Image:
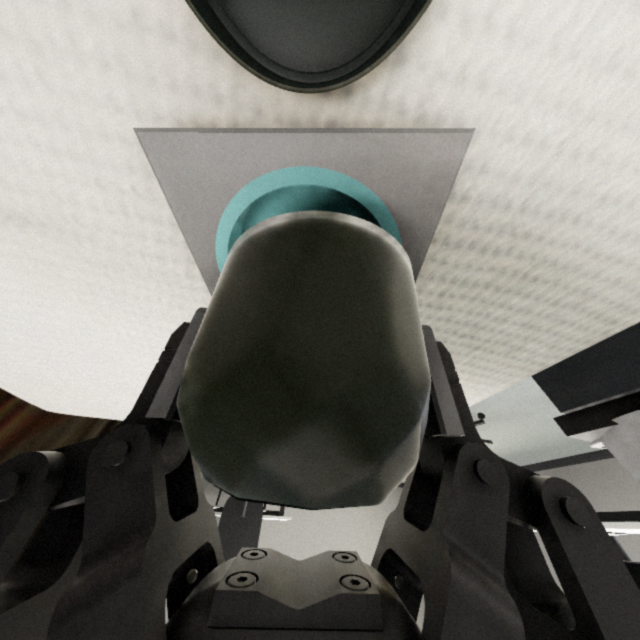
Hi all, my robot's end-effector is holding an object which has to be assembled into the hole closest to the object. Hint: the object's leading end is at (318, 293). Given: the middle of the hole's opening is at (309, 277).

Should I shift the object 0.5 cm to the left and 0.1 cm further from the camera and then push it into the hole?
No. Swing the object's tail end 16° nearer to the camera, pivoting on its leading end. Then make that move, and push it straight in.
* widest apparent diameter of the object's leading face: 185 px
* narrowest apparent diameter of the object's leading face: 122 px
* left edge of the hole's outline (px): (229, 267)
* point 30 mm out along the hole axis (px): (302, 319)
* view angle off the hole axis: 32°
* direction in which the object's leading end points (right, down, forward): [0.07, -0.86, 0.50]
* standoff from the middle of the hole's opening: 1.4 cm
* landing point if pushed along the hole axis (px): (319, 277)
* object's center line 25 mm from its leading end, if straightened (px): (315, 336)
